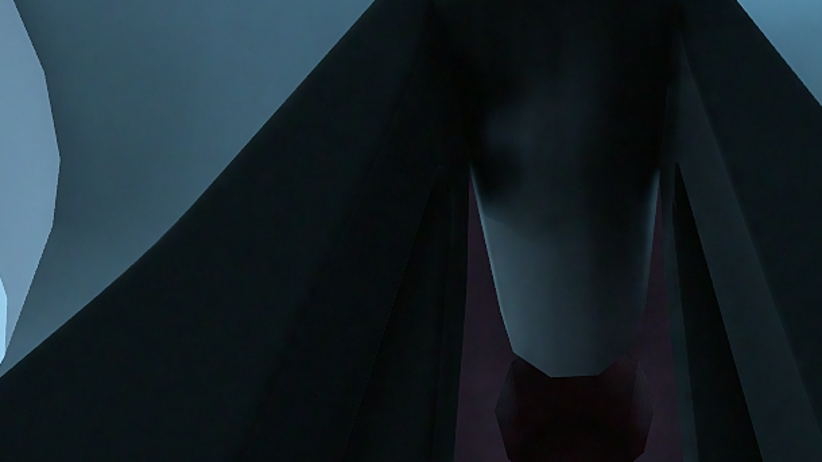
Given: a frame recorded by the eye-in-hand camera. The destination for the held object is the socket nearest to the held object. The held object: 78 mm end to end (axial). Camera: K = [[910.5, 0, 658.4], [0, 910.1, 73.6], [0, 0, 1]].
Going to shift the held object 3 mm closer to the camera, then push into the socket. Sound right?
Yes. It's already straight, so go ahead.
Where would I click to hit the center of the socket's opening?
(575, 406)
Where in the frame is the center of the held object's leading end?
(573, 307)
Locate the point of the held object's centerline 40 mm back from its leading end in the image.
(567, 97)
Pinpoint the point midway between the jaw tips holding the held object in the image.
(561, 17)
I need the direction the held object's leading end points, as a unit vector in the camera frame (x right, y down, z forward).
[-0.06, 0.60, 0.80]
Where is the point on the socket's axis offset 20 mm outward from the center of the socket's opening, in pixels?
(576, 349)
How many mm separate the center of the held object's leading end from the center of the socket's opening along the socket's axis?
24 mm
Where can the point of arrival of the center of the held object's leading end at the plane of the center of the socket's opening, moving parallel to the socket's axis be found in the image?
(573, 381)
